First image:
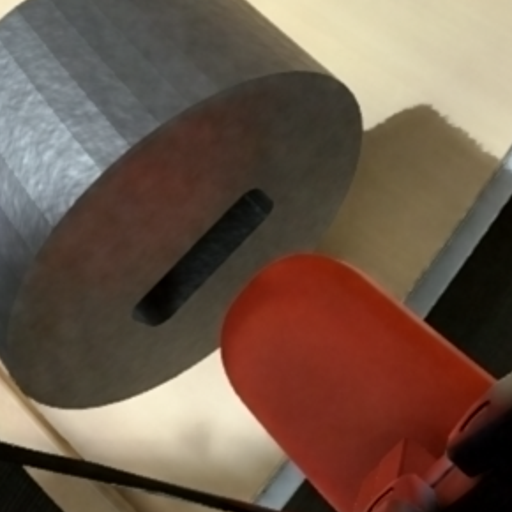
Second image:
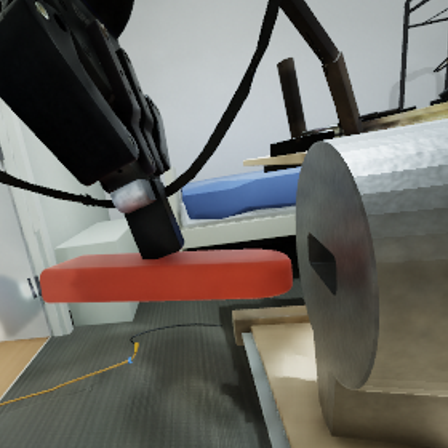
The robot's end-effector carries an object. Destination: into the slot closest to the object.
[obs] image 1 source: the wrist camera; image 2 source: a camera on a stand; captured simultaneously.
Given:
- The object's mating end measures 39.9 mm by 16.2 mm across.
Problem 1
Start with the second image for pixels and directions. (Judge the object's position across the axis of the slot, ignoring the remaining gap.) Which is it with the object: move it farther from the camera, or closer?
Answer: Move it farther from the camera, 2.5 mm.

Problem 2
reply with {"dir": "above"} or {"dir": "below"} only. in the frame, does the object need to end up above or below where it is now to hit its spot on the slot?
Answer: {"dir": "above"}

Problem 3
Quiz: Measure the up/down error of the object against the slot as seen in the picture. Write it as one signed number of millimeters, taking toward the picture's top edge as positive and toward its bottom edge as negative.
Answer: -3.6 mm
